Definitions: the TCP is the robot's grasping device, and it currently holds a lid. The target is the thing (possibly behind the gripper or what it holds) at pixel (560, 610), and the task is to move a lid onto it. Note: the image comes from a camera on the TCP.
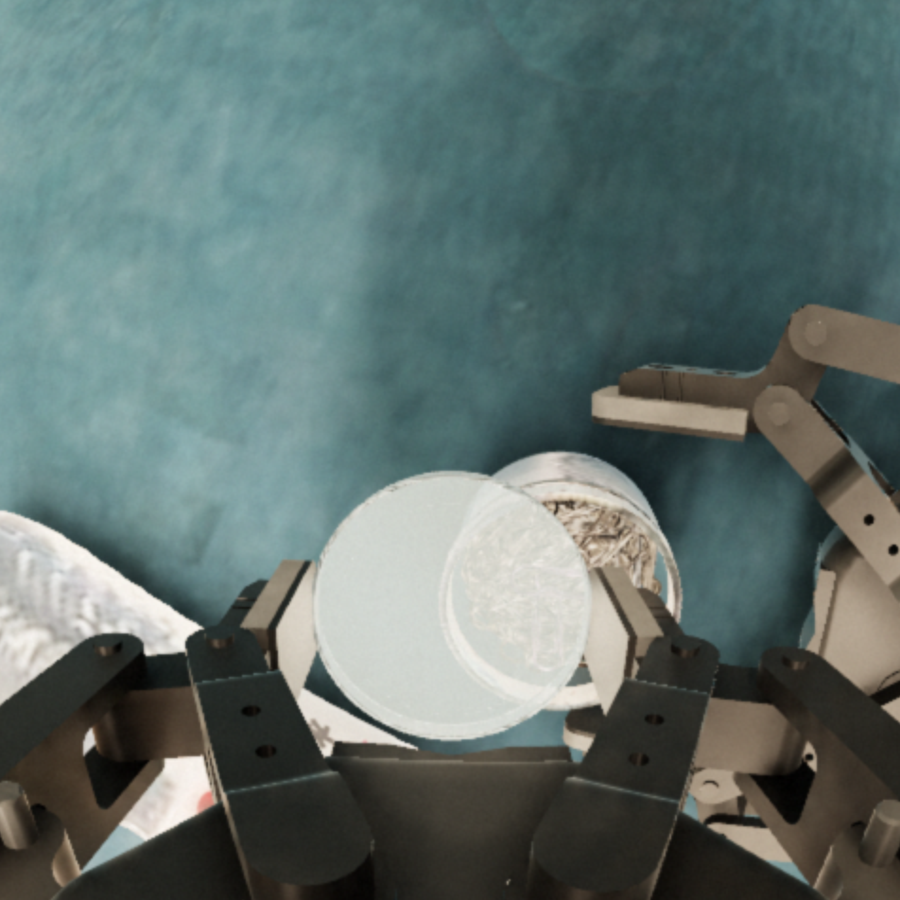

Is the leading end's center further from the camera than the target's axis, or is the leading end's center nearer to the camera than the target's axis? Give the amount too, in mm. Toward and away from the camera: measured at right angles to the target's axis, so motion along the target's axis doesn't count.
nearer, 0.9 mm
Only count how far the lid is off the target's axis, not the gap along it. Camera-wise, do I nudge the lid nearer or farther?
farther
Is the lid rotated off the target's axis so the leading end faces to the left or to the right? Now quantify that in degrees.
left, 7°
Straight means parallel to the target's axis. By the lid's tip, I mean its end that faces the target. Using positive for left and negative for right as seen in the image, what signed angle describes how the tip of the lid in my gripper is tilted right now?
7°
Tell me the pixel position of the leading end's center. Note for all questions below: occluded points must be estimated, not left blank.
(451, 605)
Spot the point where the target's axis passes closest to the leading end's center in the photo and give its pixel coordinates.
(560, 623)
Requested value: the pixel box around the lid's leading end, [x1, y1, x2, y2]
[316, 471, 585, 725]
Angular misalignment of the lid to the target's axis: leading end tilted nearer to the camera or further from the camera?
further
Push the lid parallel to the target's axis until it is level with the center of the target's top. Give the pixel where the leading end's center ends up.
(455, 593)
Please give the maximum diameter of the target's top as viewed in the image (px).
243 px
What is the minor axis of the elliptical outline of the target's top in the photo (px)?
218 px
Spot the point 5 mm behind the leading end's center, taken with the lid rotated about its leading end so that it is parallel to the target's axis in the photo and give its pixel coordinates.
(448, 615)
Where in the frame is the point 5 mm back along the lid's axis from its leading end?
(451, 613)
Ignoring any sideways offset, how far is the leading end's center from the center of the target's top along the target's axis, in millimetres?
6.6 mm
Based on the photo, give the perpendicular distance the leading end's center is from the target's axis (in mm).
24.9 mm
